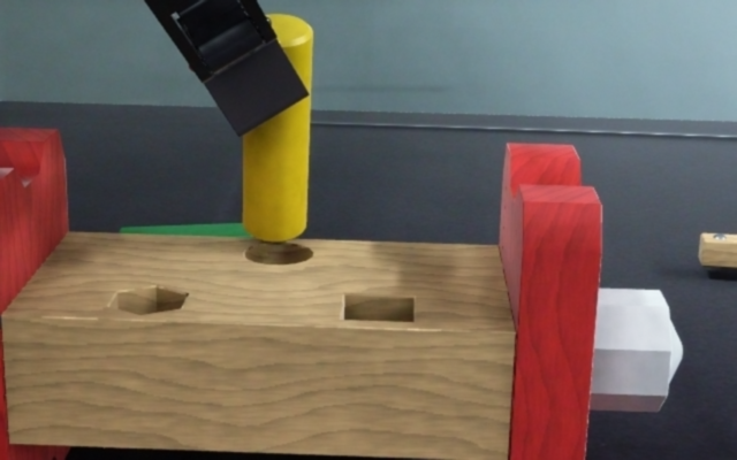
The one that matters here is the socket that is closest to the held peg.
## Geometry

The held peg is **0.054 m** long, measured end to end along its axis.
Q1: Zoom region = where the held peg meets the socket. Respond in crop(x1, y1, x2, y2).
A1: crop(150, 60, 420, 330)
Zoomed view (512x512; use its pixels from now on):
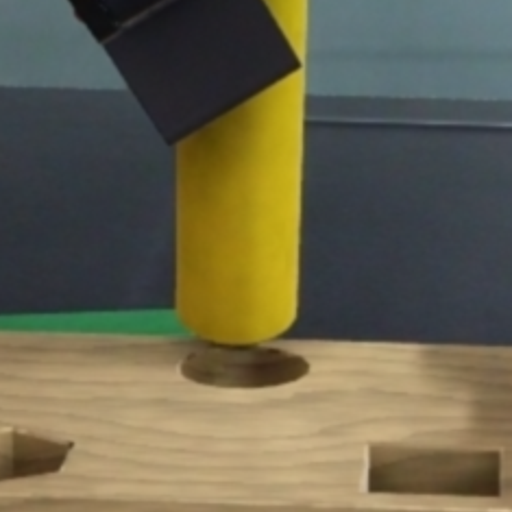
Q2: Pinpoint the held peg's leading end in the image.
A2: (236, 315)
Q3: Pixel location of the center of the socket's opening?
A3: (243, 367)
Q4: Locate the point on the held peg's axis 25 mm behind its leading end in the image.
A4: (239, 150)
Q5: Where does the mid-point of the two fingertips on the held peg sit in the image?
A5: (202, 50)
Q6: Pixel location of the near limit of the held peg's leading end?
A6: (235, 350)
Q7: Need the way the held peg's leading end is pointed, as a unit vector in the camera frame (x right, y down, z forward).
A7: [-0.06, 0.82, 0.56]
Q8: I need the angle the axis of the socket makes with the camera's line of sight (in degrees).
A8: 71°
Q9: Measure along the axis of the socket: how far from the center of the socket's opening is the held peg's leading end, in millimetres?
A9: 4.2 mm
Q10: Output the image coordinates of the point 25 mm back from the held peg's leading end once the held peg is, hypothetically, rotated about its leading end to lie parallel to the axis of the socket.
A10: (236, 128)
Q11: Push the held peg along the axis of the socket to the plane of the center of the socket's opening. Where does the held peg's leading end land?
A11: (236, 346)
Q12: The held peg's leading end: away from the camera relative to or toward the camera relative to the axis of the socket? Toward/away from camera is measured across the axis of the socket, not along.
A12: Away
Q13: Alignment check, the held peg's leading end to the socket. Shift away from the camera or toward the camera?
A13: Toward
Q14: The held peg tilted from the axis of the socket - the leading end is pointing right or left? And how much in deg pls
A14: Left, 1°
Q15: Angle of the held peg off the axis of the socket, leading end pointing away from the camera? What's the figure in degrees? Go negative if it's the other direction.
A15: 17
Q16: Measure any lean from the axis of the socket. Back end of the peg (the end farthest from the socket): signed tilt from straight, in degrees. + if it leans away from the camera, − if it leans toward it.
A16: -17°
